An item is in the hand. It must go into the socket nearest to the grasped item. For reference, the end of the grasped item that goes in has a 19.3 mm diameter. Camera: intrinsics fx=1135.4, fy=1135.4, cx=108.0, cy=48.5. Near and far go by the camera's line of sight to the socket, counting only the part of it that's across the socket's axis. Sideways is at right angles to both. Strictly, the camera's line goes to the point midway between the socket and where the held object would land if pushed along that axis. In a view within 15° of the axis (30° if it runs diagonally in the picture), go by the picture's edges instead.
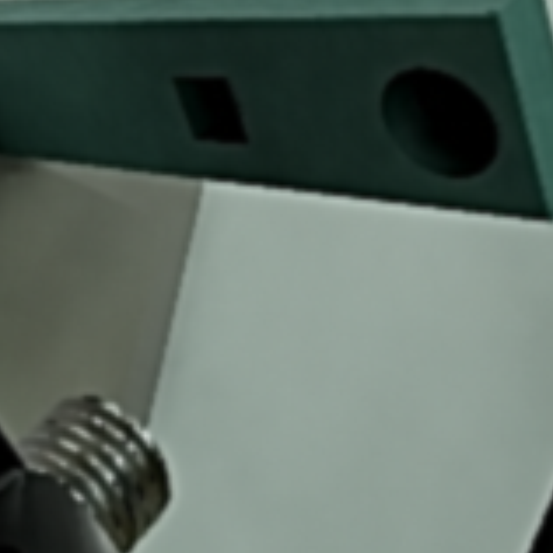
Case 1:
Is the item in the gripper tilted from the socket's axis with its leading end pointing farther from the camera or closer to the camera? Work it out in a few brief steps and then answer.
If it were straight, the item would be seen about 66° from end-on
It's seen about 60° from end-on
Its back end leans 66 - 60 = 6° closer to the camera, so its leading end points farther from the camera
Answer: farther
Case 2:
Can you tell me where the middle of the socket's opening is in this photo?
(437, 124)
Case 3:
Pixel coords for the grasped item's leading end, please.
(118, 450)
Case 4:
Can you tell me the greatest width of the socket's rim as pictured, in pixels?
131 px
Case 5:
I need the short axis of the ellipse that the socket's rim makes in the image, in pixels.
92 px
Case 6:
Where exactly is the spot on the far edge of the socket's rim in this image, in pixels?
(406, 156)
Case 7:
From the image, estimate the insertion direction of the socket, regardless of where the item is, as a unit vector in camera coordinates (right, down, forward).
[0.66, -0.46, 0.60]
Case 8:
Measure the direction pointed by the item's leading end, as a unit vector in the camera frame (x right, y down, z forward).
[0.61, -0.41, 0.68]
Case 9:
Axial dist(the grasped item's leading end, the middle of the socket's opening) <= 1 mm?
no
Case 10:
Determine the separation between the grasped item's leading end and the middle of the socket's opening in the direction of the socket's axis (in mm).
86.0 mm
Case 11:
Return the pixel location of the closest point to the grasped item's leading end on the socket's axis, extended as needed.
(120, 453)
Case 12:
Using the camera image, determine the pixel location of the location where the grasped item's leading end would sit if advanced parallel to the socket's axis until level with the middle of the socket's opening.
(435, 121)
